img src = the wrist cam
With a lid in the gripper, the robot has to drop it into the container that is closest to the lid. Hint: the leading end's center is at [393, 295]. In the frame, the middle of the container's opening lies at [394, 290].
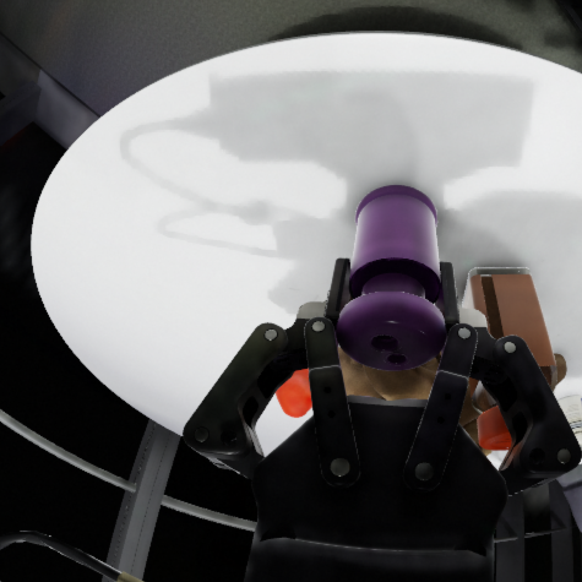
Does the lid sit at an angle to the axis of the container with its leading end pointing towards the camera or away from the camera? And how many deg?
Away, 2 deg
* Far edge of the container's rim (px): [394, 316]
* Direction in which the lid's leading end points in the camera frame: [0.12, -0.63, 0.77]
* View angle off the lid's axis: 49 deg
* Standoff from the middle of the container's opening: 1.1 mm
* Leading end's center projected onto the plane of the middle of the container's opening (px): [393, 293]
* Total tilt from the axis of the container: 2 deg
